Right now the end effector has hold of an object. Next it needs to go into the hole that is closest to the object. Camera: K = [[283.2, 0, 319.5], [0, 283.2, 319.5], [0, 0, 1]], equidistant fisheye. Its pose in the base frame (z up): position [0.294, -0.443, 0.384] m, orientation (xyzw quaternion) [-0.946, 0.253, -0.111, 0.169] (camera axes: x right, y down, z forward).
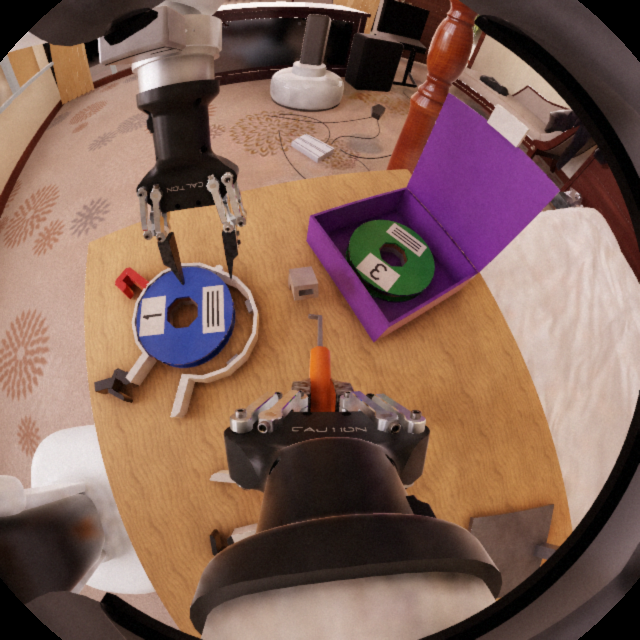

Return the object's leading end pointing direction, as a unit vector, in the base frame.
[0.51, 0.73, -0.46]
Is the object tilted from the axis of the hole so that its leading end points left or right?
right
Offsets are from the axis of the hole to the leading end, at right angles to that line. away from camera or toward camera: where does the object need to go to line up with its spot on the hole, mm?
toward camera, 5.4 mm
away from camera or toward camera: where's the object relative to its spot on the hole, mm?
away from camera, 5.4 mm
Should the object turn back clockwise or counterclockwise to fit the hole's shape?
counterclockwise
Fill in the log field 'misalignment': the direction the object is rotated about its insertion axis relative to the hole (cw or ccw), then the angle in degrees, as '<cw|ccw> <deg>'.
cw 9
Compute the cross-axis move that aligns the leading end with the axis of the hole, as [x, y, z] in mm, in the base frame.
[-1.5, 3.0, 4.4]
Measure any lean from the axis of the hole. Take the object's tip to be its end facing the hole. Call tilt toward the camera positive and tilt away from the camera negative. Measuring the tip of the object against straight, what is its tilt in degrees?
-4°
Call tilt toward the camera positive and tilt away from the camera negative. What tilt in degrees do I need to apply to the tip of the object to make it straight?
+4°
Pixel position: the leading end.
[315, 316]
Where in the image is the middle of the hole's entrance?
[306, 292]
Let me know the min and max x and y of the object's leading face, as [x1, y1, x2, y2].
[308, 313, 322, 318]
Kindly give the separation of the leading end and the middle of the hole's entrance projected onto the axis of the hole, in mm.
36.0
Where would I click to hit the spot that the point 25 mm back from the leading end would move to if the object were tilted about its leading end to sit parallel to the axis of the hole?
[320, 332]
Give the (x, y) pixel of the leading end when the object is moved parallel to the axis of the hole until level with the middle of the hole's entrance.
[308, 295]
